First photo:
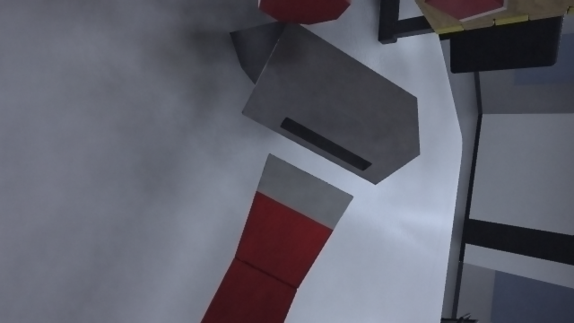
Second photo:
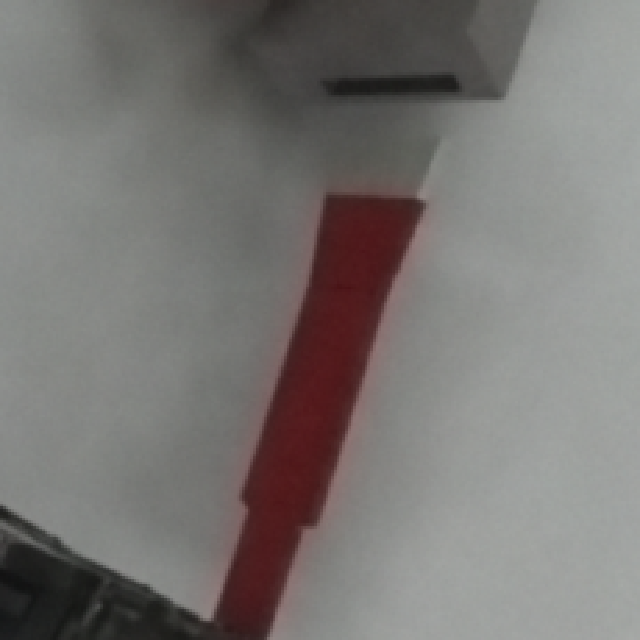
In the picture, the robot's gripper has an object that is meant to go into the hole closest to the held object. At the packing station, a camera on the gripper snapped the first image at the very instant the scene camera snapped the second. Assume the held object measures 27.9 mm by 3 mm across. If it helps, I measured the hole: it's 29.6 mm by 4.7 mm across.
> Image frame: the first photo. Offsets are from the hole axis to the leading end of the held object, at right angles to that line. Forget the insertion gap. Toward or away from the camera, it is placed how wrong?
Too far away from the camera

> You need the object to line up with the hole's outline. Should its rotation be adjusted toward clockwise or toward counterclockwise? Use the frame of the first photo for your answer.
It should be adjusted toward clockwise.

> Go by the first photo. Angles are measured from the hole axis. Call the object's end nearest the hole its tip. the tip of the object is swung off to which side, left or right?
right

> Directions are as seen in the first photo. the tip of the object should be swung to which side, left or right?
left

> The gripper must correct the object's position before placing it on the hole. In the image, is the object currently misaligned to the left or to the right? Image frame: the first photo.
To the left

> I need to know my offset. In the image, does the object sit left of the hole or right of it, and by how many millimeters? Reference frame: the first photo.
Left of it, 2.7 mm

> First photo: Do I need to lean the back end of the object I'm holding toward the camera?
Yes.

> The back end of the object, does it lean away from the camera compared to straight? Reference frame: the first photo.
Yes
